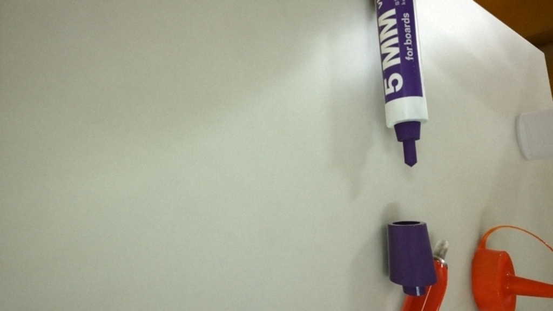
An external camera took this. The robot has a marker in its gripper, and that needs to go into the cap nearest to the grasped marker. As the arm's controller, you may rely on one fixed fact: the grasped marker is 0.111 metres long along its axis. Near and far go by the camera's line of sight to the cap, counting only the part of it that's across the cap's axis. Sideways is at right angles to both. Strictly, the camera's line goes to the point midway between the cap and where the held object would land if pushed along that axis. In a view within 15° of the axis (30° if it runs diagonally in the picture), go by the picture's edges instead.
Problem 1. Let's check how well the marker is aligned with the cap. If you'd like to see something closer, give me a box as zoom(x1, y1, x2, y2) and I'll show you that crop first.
zoom(330, 60, 520, 250)
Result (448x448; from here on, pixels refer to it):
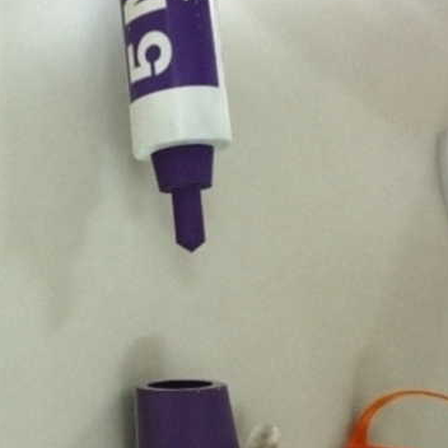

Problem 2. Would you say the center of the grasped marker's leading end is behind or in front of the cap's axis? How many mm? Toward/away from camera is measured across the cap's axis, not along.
in front, 1.0 mm

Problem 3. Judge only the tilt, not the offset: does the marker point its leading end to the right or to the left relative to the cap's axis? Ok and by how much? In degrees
left, 1 degree

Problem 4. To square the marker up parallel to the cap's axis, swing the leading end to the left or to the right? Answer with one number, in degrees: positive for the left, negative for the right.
-1

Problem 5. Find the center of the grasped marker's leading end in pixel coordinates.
[192, 253]

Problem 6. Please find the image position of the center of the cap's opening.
[179, 384]

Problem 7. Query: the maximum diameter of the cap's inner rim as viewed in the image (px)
66 px

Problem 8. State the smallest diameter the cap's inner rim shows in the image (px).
9 px

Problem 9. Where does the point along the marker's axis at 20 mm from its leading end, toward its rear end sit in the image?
[181, 146]

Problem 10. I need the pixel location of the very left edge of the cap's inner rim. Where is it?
[146, 385]

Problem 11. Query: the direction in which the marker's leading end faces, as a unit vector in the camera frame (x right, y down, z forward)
[0.03, 0.99, -0.16]

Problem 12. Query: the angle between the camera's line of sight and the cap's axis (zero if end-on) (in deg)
82 degrees

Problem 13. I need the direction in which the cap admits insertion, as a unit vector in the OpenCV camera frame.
[0.08, 0.99, -0.10]

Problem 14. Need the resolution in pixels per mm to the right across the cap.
5.9

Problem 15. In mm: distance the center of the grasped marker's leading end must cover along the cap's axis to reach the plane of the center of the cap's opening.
23.6 mm

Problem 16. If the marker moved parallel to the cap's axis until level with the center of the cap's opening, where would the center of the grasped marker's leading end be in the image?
[208, 384]
